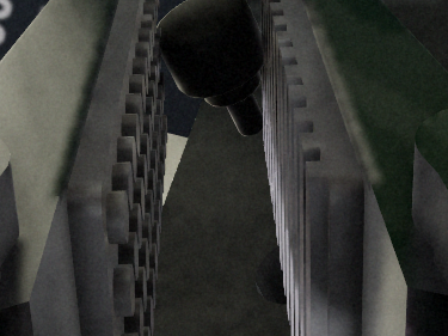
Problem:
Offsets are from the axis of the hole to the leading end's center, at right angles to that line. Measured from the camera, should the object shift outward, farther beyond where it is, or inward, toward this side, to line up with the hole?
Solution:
Outward
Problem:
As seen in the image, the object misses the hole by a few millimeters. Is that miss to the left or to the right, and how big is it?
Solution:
To the right, 2.8 mm
